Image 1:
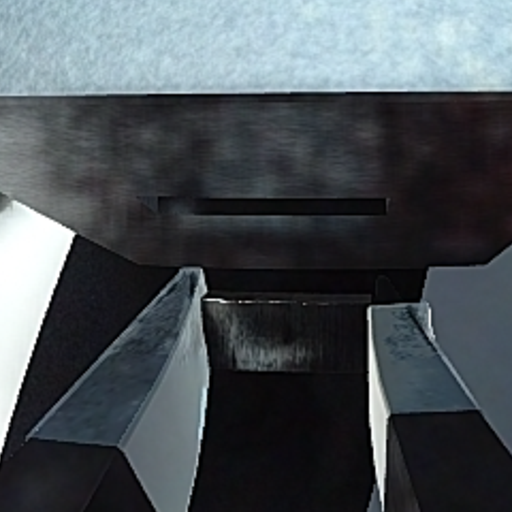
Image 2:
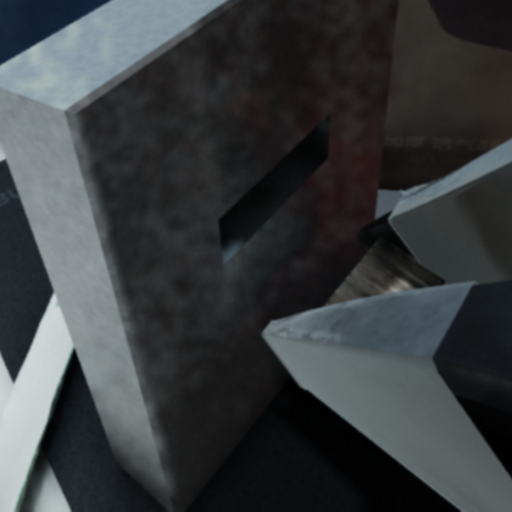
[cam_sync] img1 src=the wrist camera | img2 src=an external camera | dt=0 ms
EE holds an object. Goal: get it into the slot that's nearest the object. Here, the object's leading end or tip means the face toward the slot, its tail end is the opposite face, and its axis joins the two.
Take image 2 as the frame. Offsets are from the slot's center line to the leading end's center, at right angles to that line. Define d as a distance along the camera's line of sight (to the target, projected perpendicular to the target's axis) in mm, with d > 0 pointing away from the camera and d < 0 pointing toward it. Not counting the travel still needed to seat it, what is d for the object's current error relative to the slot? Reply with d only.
15.9

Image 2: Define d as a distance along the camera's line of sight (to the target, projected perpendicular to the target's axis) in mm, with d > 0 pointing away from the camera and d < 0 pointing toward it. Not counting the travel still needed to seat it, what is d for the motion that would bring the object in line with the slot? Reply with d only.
-15.9

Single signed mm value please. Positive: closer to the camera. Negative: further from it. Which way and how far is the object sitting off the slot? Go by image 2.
-15.9

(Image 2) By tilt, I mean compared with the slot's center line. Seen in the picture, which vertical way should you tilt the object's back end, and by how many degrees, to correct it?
Up, 13°

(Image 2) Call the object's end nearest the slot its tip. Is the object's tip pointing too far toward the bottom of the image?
No

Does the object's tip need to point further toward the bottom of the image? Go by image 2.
Yes

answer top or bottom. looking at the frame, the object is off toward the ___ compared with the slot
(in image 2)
bottom

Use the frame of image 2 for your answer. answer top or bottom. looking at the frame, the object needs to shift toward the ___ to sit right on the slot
top

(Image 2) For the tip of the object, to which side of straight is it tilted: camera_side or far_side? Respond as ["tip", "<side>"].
["tip", "camera_side"]

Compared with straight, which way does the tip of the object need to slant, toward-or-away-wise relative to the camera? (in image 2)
Away from the camera

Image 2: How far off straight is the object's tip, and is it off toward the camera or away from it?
15°, toward the camera
